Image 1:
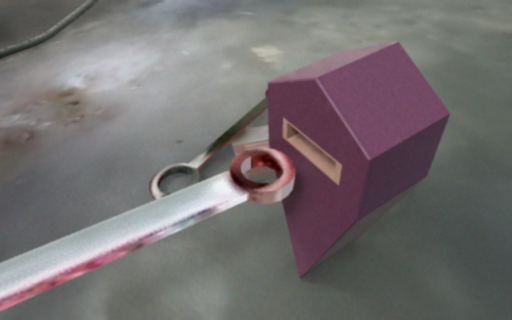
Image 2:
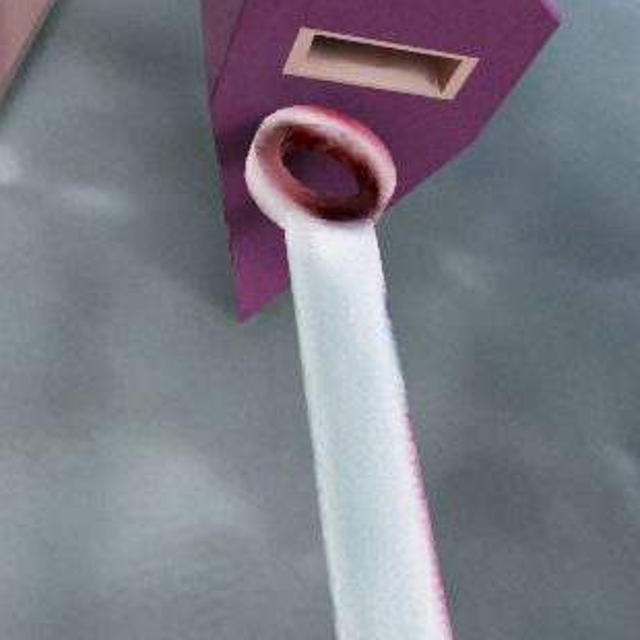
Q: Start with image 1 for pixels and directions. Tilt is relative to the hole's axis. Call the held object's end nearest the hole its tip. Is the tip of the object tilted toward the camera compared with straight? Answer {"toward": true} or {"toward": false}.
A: {"toward": false}

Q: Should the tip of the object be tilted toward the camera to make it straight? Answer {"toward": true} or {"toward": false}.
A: {"toward": true}

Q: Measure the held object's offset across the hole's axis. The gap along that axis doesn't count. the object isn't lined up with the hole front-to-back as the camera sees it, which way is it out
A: back, away from the camera

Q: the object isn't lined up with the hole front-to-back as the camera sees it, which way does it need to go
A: forward, toward the camera

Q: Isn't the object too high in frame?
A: No

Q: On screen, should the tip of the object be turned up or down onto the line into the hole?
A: up

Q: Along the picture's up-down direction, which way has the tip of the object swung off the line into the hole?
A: Downward
